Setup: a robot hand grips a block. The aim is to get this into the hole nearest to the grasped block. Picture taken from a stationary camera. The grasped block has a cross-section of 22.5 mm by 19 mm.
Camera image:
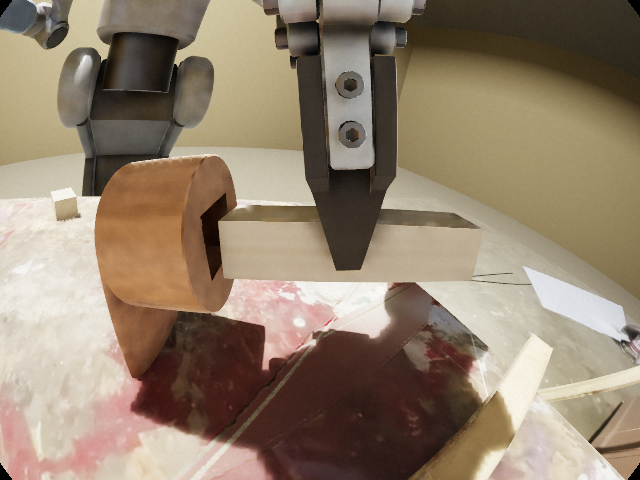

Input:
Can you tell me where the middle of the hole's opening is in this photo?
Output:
[218, 233]

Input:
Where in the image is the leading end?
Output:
[230, 238]

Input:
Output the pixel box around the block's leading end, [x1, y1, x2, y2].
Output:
[217, 204, 241, 278]

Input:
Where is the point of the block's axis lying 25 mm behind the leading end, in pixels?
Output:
[303, 240]

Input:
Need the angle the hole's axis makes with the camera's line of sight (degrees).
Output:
70

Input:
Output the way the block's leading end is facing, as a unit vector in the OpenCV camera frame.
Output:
[-1.00, -0.02, -0.03]

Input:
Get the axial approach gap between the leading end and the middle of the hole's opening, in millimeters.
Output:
6.4

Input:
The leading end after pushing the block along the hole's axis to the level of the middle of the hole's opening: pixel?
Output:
[213, 238]

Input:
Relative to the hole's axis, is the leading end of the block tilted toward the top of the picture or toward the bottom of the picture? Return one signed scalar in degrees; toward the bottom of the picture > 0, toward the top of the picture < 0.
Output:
-1

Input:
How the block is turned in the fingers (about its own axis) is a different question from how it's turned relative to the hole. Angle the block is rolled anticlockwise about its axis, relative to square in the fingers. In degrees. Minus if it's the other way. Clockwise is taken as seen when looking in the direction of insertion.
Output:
-9

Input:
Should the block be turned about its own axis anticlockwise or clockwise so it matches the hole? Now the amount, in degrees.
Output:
6° anticlockwise

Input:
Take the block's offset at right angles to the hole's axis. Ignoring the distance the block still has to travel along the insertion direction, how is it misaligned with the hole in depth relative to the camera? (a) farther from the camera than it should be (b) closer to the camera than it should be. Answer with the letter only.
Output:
b

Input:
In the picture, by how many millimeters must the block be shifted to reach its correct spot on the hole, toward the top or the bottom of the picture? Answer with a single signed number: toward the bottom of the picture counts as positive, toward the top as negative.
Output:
-1.8 mm

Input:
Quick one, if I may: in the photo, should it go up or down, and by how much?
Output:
Up, 1.8 mm

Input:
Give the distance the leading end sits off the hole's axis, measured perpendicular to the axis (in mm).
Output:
5.2
